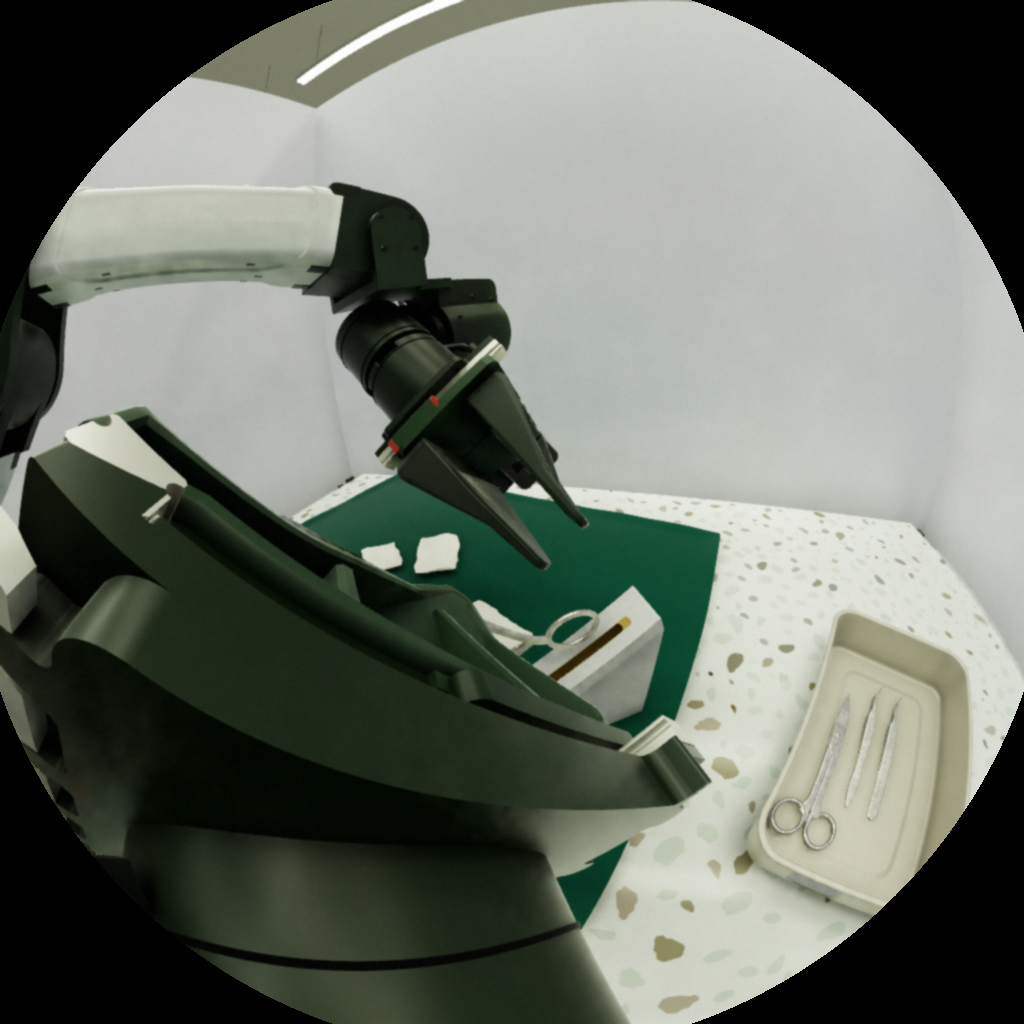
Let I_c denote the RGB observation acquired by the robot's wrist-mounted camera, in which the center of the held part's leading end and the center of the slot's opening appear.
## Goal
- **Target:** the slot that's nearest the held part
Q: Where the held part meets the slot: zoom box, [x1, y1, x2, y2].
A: [370, 540, 640, 810]
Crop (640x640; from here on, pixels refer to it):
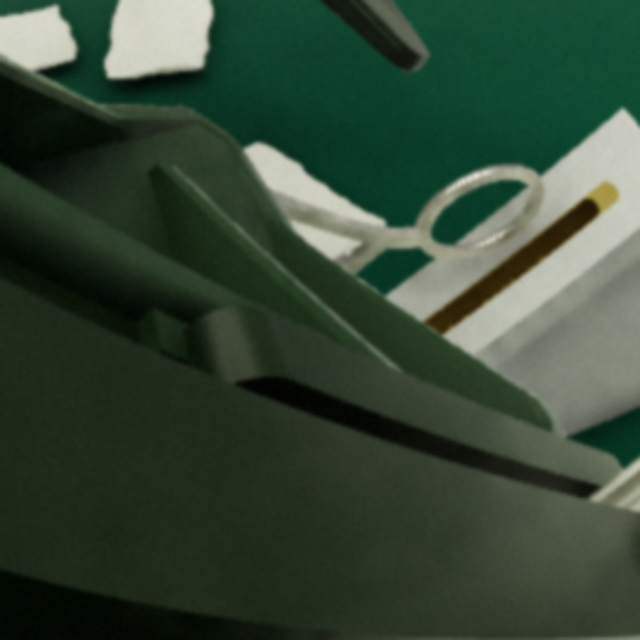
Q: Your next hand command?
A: Tilt the held part's tail end 10 degrees down in the image and 14 degrees towards the camera, pivoting on its leading end. Move the held part 2 mm down in the image and 6 mm towards the camera. Then guide it straight in.
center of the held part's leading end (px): [425, 303]
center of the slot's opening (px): [453, 313]
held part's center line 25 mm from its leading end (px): [358, 273]
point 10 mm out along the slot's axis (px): [438, 312]
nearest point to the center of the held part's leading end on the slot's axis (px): [450, 313]
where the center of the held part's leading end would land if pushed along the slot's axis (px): [428, 303]
